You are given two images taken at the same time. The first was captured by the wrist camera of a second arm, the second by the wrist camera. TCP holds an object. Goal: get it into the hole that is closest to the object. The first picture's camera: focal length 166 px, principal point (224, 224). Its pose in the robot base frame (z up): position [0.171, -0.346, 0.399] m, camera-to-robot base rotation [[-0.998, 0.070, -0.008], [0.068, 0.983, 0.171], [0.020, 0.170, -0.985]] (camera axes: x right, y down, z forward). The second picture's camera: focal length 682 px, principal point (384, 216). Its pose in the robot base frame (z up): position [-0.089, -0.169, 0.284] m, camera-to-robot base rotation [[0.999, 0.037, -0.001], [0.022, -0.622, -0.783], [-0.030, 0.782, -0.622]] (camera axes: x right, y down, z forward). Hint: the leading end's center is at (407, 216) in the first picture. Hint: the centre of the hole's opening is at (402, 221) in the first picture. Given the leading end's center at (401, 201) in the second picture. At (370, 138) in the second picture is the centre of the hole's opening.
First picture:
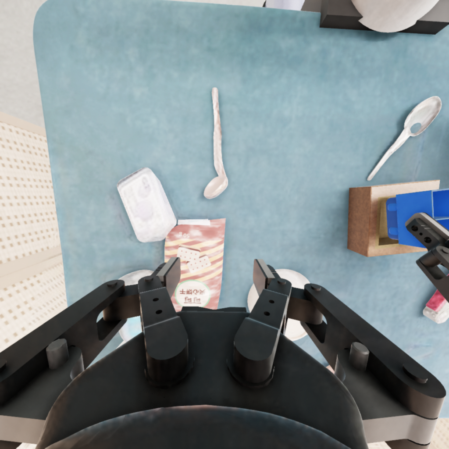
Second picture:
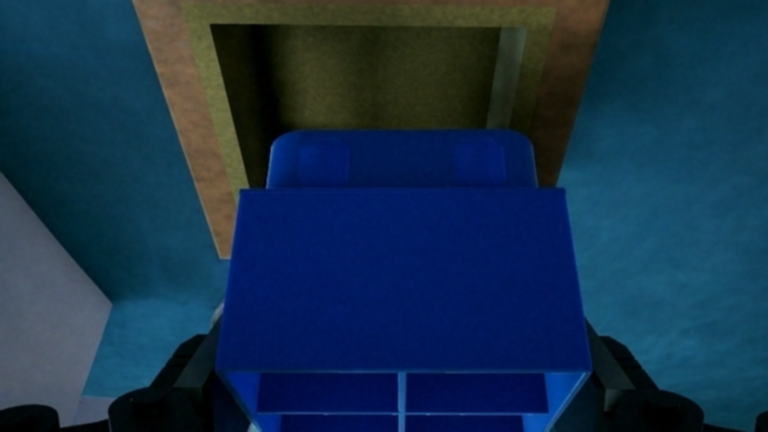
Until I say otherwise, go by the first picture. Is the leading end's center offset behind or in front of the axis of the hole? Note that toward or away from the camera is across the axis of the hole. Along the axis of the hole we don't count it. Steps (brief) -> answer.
The first picture: leading end at (407, 216), hole at (402, 221)
The second picture: leading end at (401, 201), hole at (370, 138)
Let g be the gap along the axis, d the offset away from the first picture's camera, and s the offset downward in the first picture
s ≈ -6.9 mm
In the first picture it looks 3.3 mm out along the axis: 0.75 g + 0.66 d + 0.01 s = 3.3
In the second picture it looks 8.4 mm across the axis (right is positive): -0.99 d + 0.16 s = 8.4
Solving: g = 12.9 mm, d = -9.6 mm
=> in front

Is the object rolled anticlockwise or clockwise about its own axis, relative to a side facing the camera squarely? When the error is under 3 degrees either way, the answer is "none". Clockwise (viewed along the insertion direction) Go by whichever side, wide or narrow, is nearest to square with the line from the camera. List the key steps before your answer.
Across its leading end, its midline runs from (406, 195) to (408, 237)
Square to the camera, that would run from (408, 195) to (406, 237)
So it's rolled about 6° anticlockwise
=> anticlockwise

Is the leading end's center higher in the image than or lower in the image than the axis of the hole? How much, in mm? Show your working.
Leading end at (407, 216), hole at (402, 221)
Gap along the axis ≈ 13.0 mm
Pushed straight in, it lands at (397, 215)
Its miss has a component of 4.9 px toward the top of the picture
Scale that way ≈ 0.7 px/mm
Offset = 4.9 / 0.7 = 7.0 mm
=> higher, 7.0 mm

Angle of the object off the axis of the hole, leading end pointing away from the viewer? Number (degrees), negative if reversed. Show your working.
Leading end at (407, 216)
30 mm back along its center line: (434, 216)
If it were straight, that would be at (435, 219)
The difference has a component of 1.1 px toward the viewer
At about 0.79 px/mm, that's 1.1 / 0.79 = 1.4 mm
Its back end leans asin(1.4 / 30) = 3° that way, so its leading end points away from the viewer
=> 3

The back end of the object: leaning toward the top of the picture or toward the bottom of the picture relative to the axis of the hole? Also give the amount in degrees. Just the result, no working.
up, 7 degrees

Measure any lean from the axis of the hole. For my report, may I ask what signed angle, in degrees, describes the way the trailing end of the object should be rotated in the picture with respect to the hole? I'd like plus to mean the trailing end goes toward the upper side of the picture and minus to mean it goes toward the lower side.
-7°
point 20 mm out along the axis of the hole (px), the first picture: (418, 223)
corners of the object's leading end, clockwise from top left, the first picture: (385, 198), (427, 193), (429, 235), (387, 239)
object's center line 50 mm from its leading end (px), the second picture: (402, 401)
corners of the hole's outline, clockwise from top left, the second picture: (209, 23), (527, 27), (490, 224), (257, 219)
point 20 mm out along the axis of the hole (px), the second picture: (367, 200)
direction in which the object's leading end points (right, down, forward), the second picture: [0.01, -0.85, 0.52]
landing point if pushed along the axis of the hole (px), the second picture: (401, 163)
